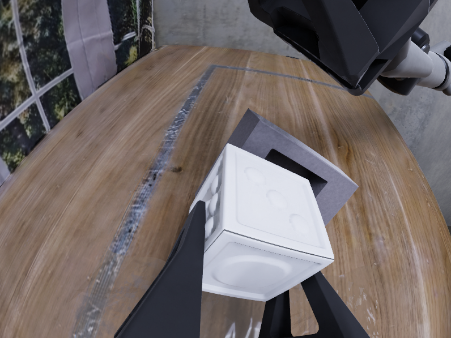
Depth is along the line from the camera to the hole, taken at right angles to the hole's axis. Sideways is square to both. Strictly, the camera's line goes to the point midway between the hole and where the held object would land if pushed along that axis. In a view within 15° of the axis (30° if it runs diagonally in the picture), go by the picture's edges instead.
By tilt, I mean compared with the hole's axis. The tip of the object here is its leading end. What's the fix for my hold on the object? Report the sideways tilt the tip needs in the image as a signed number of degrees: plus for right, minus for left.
-12°

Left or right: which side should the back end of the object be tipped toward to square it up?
Right

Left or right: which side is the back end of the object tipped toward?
Left

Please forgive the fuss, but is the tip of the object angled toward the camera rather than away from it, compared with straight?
Yes

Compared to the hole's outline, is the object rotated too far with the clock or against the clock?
against

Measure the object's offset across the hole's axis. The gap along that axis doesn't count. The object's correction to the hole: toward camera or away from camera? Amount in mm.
Away from camera, 22 mm.

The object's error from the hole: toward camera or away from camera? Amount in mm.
Toward camera, 22 mm.

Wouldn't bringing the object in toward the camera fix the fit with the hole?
No

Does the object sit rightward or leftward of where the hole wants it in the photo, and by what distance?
Leftward, 17 mm

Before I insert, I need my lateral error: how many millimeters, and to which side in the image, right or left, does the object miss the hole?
17 mm, left

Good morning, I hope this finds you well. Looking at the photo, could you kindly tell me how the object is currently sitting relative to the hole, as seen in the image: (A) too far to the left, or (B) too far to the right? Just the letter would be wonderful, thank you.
A
